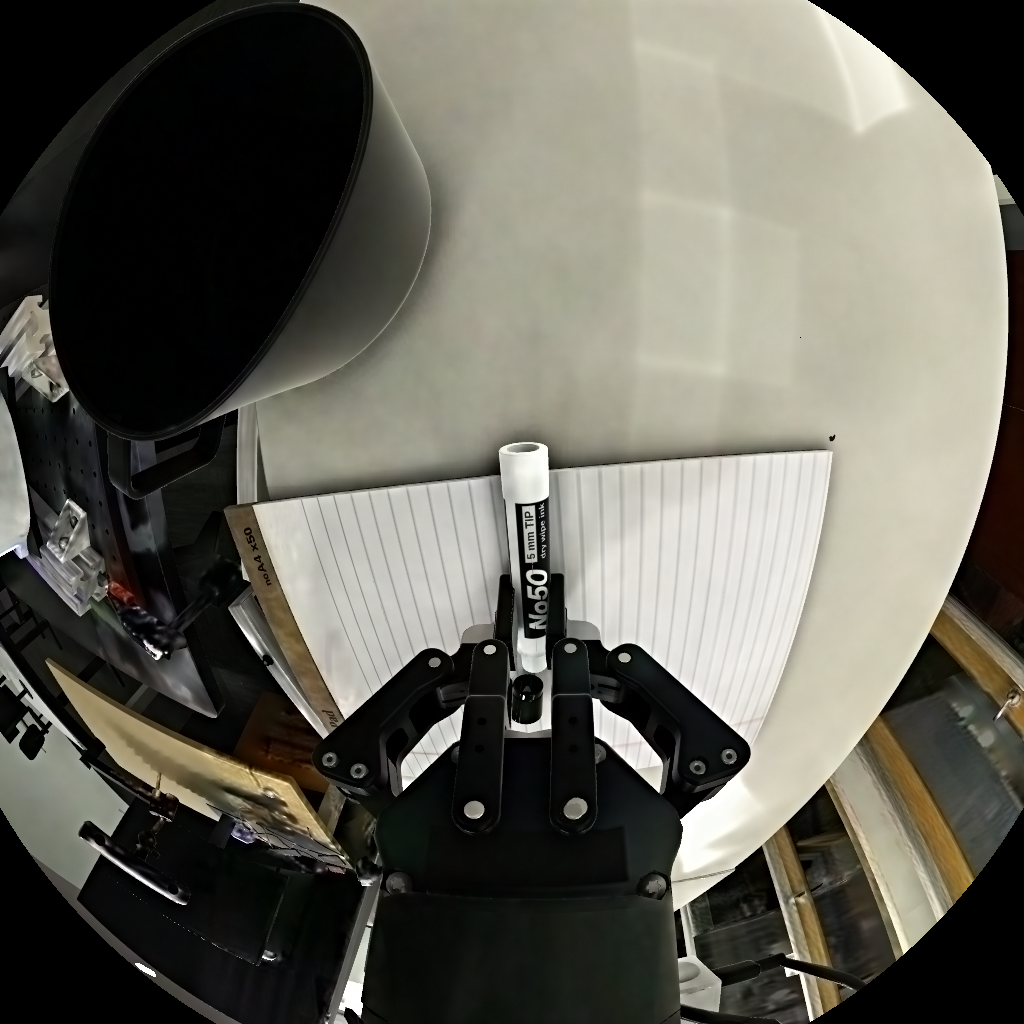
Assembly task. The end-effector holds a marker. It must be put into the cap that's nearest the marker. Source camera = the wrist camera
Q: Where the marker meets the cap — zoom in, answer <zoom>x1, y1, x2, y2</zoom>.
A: <zoom>480, 580, 610, 710</zoom>
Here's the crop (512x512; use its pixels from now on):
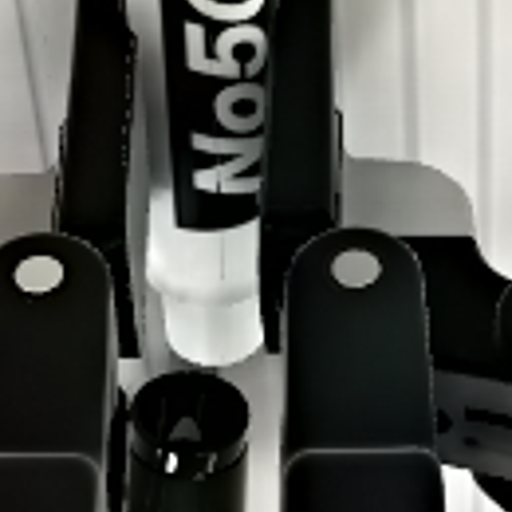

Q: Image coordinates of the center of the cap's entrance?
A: (189, 410)

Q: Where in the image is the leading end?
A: (215, 330)

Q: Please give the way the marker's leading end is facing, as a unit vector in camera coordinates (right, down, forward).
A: [0.07, 0.91, 0.41]

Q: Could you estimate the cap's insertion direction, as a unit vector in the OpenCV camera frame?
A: [-0.04, 0.92, 0.38]

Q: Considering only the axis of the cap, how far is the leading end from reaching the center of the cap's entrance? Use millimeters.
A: 12.9 mm

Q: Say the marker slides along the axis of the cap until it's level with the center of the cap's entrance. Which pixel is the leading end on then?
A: (208, 401)

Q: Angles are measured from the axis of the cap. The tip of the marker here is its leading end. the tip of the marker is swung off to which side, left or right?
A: right

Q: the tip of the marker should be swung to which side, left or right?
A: left

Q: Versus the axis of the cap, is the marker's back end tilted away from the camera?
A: No

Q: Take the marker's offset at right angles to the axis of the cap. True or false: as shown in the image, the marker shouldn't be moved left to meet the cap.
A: False

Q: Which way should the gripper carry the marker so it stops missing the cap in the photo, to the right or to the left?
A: It should carry it to the left.
